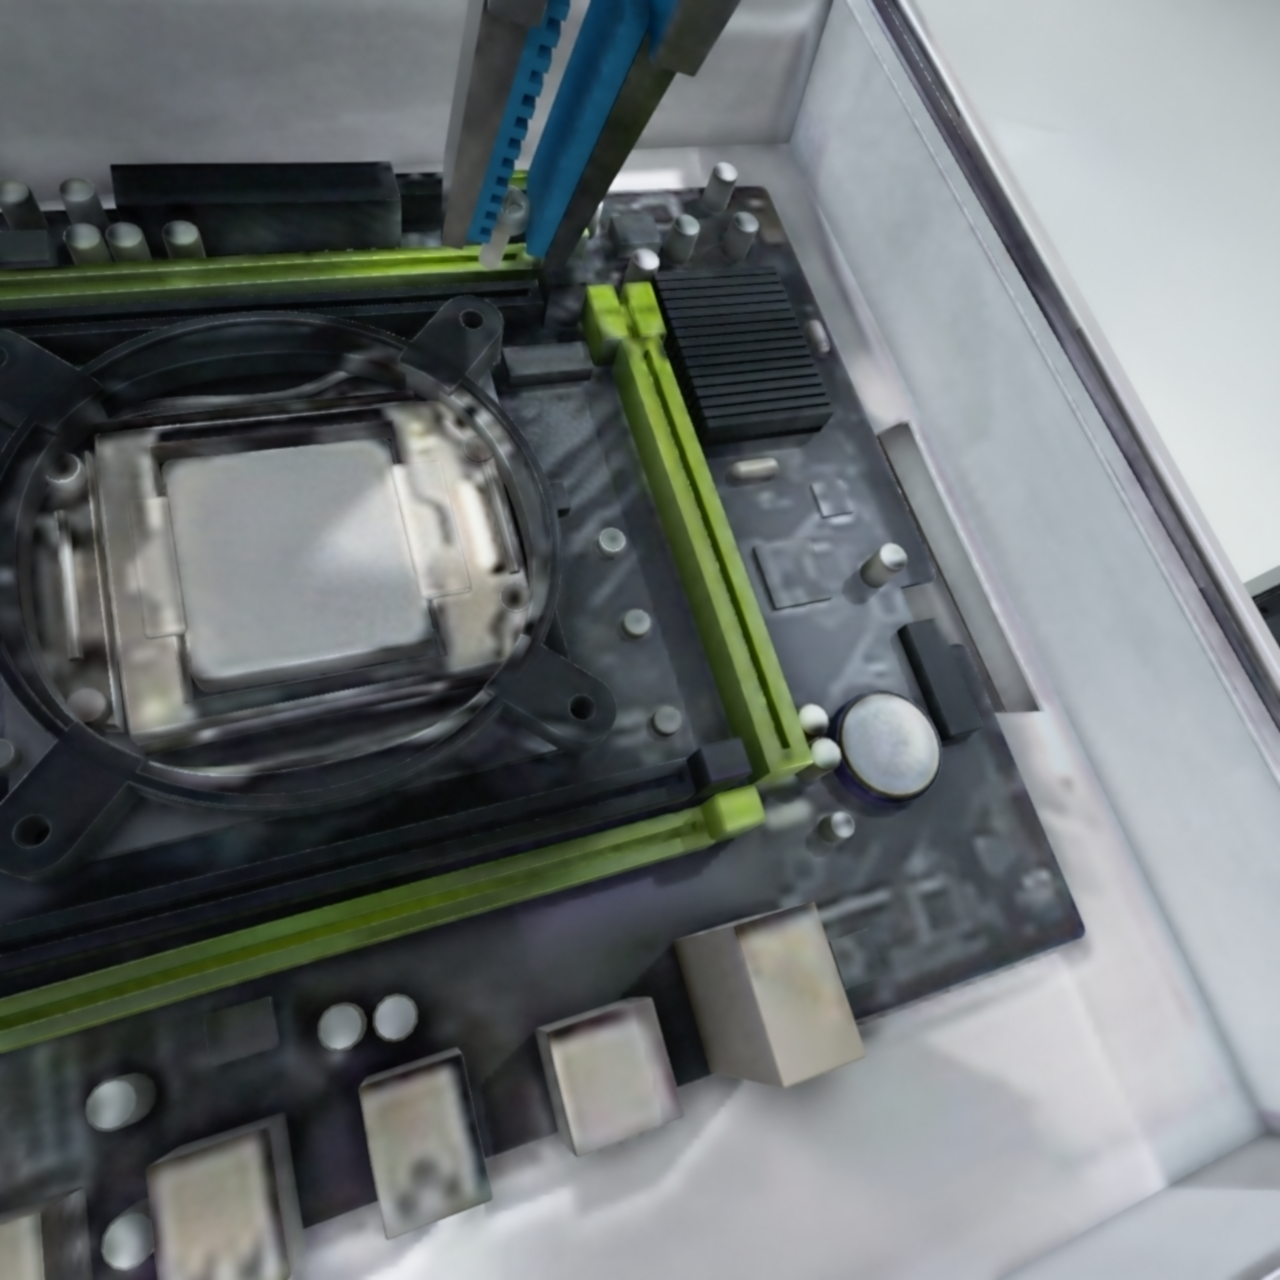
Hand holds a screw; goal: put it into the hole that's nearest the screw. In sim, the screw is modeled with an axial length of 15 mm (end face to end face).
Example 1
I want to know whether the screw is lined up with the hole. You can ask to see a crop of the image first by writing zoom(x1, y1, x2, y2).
zoom(380, 150, 590, 360)
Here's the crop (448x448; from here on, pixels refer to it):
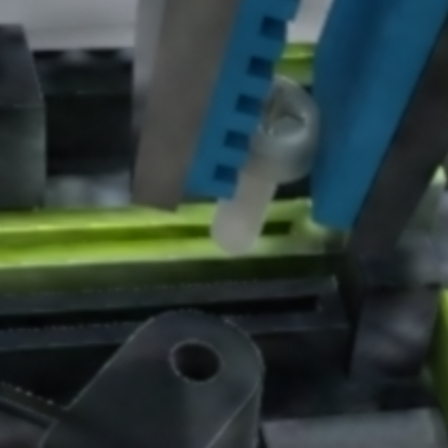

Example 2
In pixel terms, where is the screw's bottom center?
(232, 237)

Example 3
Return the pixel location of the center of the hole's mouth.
(196, 361)

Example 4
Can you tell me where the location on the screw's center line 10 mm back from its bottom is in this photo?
(258, 156)

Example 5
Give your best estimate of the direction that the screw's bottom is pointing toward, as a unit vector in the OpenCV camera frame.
[-0.36, 0.27, 0.89]

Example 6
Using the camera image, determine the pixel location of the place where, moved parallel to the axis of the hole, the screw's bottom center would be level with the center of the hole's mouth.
(221, 343)

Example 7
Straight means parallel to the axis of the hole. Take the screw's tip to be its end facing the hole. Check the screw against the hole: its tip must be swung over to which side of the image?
Right

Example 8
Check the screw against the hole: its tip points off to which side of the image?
Left

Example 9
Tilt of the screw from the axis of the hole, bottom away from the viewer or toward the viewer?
Away

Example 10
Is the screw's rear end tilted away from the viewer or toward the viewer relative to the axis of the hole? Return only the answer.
Toward
